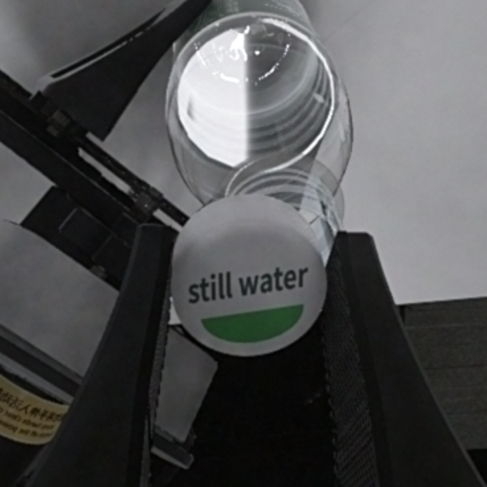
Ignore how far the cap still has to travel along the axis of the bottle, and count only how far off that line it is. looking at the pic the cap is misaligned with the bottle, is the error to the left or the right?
to the left
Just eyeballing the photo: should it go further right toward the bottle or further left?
It should go further right.
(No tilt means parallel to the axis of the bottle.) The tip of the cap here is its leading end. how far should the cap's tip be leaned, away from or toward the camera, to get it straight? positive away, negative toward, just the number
-5°
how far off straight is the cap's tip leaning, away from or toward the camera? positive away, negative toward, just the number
+5°
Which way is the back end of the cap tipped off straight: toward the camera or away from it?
The back end is tipped toward the camera.
